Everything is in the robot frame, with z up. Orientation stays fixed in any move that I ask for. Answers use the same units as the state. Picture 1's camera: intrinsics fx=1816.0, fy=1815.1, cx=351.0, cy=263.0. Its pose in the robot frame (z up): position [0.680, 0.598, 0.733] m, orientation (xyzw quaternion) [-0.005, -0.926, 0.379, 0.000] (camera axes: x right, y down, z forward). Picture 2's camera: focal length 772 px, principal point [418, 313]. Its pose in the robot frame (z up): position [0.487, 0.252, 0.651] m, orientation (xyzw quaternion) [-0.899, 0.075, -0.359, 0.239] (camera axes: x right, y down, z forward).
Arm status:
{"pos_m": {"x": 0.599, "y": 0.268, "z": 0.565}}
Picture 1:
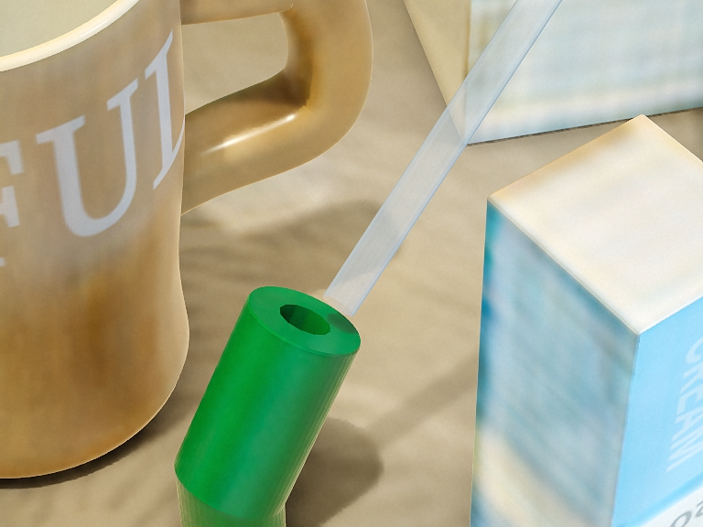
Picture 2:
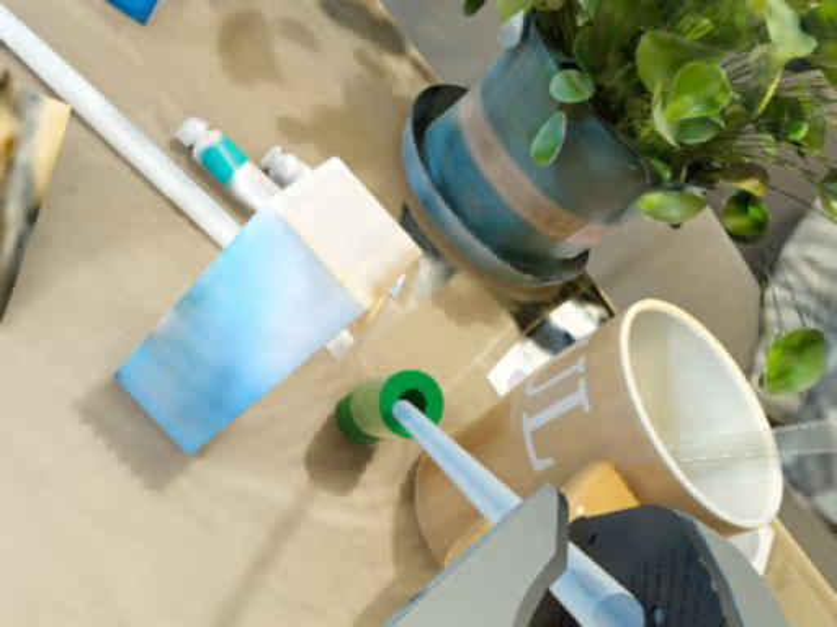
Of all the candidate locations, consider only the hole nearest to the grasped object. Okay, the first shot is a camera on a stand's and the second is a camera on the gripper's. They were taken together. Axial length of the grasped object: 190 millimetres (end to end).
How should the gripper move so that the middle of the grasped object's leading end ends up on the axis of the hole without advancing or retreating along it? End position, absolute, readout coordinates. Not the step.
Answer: {"x": 0.604, "y": 0.269, "z": 0.568}
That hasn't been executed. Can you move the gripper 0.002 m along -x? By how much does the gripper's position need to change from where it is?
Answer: {"x": -0.002, "y": 0.000, "z": 0.000}
